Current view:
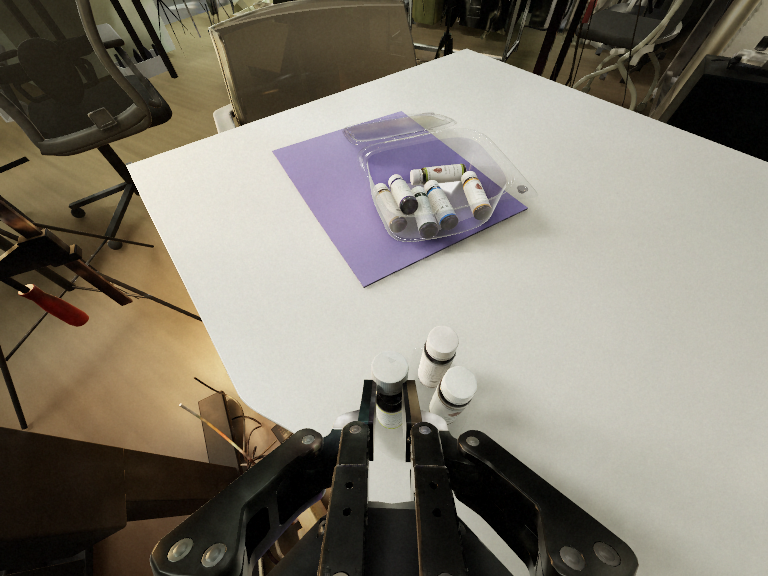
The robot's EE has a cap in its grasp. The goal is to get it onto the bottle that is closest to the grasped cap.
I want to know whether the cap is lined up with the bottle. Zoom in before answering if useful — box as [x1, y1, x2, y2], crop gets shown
[350, 330, 450, 430]
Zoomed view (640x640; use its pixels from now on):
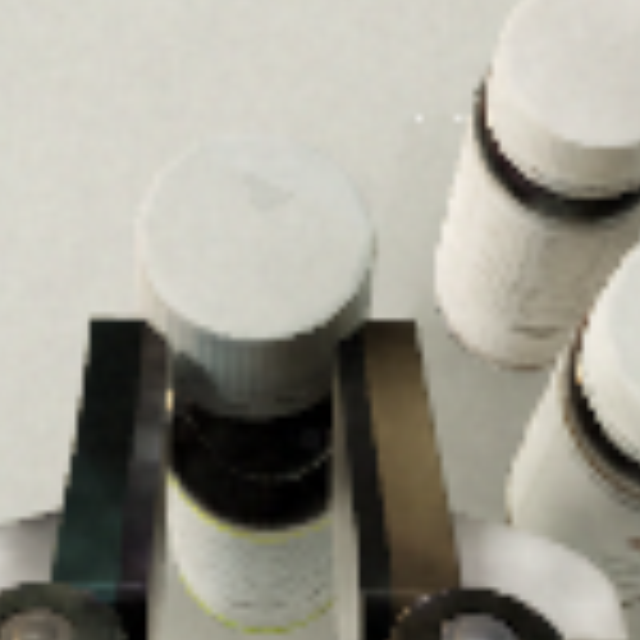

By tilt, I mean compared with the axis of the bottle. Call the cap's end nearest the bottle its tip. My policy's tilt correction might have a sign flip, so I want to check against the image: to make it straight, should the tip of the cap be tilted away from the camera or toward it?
The tip should be tilted away from the camera.

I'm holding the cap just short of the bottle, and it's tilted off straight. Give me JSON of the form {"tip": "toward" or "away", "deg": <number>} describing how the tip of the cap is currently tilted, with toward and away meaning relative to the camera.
{"tip": "toward", "deg": 11}

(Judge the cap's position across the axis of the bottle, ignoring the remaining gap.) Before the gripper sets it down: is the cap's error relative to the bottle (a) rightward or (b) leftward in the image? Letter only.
b
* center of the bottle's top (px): (268, 387)
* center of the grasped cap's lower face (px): (251, 309)
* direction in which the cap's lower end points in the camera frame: [-0.01, 0.72, 0.69]
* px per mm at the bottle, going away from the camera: 10.0
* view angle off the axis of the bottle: 16°
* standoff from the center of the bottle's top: 22.1 mm
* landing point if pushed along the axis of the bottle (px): (251, 379)
